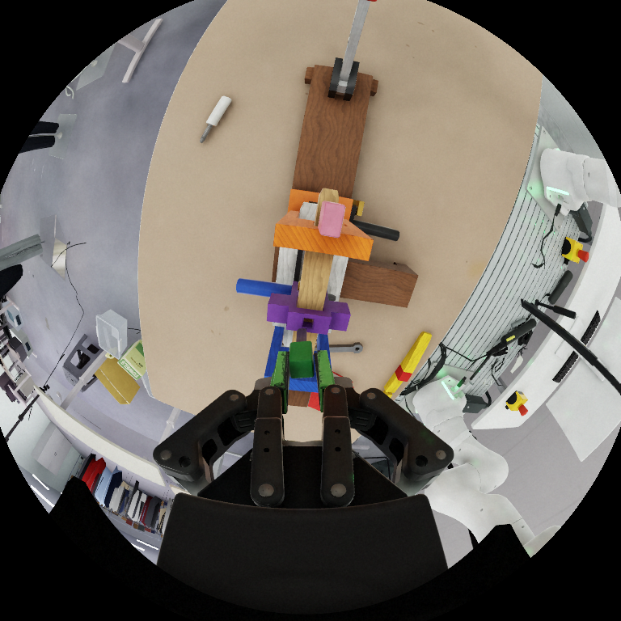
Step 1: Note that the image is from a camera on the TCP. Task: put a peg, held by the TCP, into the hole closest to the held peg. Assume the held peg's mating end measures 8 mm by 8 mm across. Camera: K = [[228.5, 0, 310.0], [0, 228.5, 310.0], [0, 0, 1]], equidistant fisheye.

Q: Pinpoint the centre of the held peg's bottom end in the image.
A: [302, 330]
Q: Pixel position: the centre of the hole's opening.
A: [308, 323]
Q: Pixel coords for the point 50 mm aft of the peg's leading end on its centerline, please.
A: [301, 368]
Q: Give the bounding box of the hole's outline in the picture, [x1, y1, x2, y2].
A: [302, 318, 314, 328]
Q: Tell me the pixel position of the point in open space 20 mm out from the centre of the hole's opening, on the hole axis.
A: [308, 337]
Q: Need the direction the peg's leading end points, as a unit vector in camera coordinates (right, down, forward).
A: [-0.02, -0.42, 0.91]
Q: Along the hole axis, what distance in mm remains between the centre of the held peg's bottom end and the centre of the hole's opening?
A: 1 mm
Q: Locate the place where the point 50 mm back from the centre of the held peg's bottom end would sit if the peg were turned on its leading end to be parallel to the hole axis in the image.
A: [300, 372]
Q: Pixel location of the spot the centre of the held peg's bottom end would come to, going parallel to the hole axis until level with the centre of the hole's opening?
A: [302, 330]
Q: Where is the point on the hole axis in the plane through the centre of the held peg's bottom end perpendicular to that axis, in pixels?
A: [308, 324]
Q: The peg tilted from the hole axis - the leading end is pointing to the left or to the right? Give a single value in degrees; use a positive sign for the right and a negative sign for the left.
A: -1
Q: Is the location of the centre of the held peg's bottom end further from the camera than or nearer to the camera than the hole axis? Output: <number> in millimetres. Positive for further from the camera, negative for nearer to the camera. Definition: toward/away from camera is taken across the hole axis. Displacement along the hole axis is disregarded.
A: +7
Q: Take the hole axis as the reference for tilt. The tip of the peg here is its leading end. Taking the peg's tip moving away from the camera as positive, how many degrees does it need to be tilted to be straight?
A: -5°
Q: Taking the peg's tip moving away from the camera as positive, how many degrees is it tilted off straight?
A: 5°
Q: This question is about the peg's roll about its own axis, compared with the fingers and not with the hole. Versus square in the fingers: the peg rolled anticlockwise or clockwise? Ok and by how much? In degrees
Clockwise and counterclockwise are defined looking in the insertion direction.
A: Unclear from this view: probably between 18° clockwise and 11° anticlockwise. I'd look again from closer, or from another side.
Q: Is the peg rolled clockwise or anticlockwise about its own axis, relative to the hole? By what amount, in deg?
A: Hard to tell from this view: somewhere between 7° anticlockwise and 36° anticlockwise. I'd look again from closer, or from another side.
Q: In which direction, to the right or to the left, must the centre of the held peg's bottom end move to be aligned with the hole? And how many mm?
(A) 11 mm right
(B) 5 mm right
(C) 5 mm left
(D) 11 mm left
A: B
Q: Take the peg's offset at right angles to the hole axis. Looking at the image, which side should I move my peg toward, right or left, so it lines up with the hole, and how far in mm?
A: Right, 5 mm
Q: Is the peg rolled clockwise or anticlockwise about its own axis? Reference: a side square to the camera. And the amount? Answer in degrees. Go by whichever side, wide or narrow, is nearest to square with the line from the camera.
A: Can't tell exactly from this view: probably between 1° anticlockwise and 30° anticlockwise. I'd look again from closer, or from another side.
